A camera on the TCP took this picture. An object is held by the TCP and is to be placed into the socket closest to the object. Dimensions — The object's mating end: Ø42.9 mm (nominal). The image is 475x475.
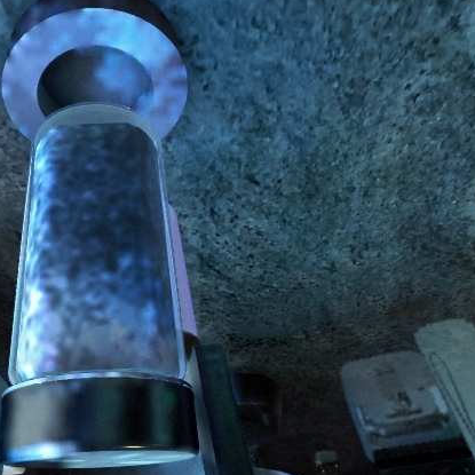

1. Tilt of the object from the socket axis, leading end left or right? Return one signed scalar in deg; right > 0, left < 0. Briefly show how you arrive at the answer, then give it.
Leading end at (96, 143)
50 mm back along its center line: (97, 283)
If it were straight, that would be at (100, 272)
The difference has a component of 2.5 px left
At about 3.75 px/mm, that's 2.5 / 3.75 = 0.7 mm
Its back end leans asin(0.7 / 50) = 1° that way, so its leading end points right
Answer: +1

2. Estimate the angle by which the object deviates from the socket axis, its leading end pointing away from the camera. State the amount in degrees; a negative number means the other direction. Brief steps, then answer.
Leading end at (96, 143)
50 mm back along its center line: (97, 283)
If it were straight, that would be at (100, 272)
The difference has a component of 13.0 px away from the camera
At about 1.98 px/mm, that's 13.0 / 1.98 = 6.6 mm
Its back end leans asin(6.6 / 50) = 8° that way, so its leading end points toward the camera
Answer: -8

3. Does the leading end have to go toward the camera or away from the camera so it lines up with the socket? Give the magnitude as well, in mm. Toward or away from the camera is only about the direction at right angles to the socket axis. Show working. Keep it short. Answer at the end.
Leading end at (96, 143), socket at (96, 97)
Gap along the axis ≈ 29.7 mm
Pushed straight in, it lands at (95, 90)
Its miss has a component of 7.0 px toward the camera
Scale that way ≈ 2.16 px/mm
Offset = 7.0 / 2.16 = 3.2 mm
Answer: 3.2 mm away
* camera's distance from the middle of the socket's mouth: 17.9 cm
